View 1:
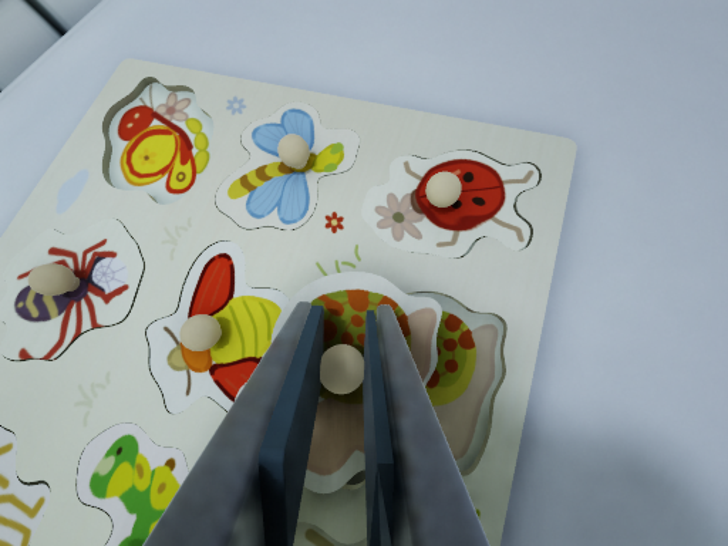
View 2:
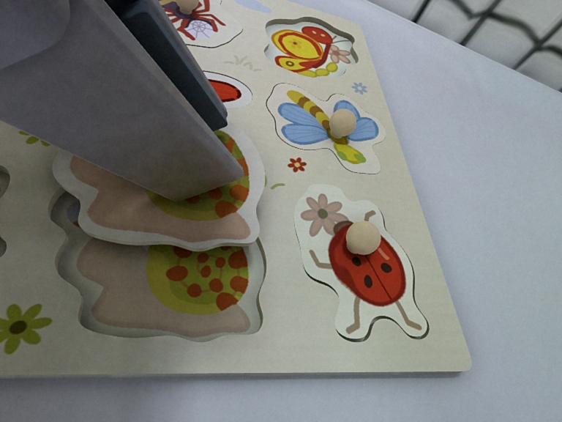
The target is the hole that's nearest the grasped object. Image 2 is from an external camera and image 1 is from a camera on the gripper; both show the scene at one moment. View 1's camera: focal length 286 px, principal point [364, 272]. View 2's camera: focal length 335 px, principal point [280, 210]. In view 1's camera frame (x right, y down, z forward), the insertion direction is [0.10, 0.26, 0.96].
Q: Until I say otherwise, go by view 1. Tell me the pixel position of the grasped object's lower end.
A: [336, 384]

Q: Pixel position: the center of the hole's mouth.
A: [413, 392]

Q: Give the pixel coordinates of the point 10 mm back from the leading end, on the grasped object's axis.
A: [335, 393]

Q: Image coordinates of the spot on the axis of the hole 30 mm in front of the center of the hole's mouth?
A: [421, 410]

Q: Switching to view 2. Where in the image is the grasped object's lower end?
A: [156, 169]

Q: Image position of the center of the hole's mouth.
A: [159, 253]

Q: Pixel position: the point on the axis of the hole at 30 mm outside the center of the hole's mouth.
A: [160, 200]

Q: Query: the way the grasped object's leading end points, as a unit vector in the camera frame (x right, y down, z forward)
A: [-0.25, 0.37, 0.90]

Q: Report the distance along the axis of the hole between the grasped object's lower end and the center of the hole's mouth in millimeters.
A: 12.6 mm

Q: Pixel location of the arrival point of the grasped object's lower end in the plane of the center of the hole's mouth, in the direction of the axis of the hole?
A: [156, 191]

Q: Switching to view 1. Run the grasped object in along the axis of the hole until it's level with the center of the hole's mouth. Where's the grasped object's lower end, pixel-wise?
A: [344, 380]

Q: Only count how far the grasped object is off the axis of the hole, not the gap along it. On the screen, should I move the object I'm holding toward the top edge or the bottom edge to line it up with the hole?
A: bottom

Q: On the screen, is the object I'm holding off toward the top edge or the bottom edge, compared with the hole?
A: top

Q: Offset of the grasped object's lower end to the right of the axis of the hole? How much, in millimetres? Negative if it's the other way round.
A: -23.0

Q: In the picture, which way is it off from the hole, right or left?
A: left

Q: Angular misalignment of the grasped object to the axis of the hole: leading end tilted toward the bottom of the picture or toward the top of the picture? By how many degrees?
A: 7° up

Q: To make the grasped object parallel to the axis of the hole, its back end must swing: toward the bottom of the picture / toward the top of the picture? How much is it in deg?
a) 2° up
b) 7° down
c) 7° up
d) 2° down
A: c

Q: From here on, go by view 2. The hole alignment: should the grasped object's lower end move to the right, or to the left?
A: right

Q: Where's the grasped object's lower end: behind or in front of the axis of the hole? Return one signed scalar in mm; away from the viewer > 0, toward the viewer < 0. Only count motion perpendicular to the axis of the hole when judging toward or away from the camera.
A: 23.2

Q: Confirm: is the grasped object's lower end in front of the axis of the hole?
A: no
